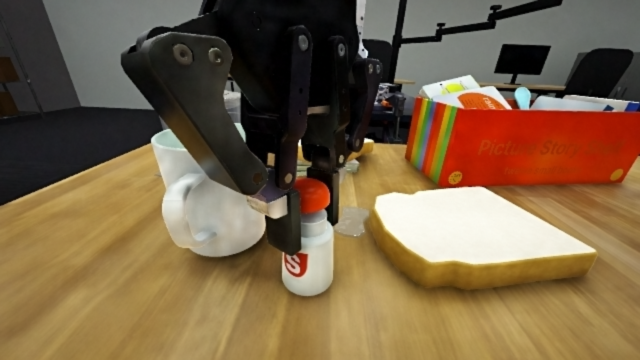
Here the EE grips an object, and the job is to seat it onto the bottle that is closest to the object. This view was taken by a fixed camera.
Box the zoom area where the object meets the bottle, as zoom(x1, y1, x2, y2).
zoom(260, 140, 360, 240)
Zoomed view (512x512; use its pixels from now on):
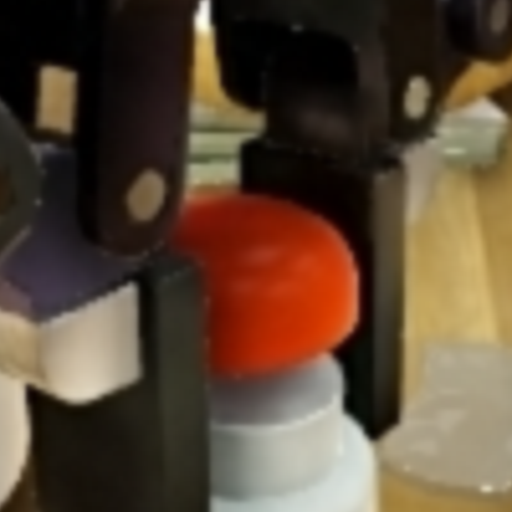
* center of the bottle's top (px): x=249, y=372
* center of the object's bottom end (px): x=229, y=312
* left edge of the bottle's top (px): x=153, y=371
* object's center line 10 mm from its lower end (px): x=228, y=233
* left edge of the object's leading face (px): x=99, y=314
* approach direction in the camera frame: [-0.04, 0.90, 0.42]
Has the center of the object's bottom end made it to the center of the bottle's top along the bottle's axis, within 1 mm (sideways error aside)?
no
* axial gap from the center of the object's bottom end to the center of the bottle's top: 6.7 mm
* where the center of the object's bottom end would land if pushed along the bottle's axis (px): x=229, y=362
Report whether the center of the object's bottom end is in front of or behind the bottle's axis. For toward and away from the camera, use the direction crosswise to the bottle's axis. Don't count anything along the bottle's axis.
behind
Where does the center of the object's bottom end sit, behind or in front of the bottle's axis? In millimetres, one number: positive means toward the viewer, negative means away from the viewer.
-2.2
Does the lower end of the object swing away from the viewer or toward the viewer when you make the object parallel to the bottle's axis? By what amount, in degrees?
away, 3 degrees
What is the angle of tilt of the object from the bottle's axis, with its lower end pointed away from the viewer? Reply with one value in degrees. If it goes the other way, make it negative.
-3
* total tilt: 3 degrees
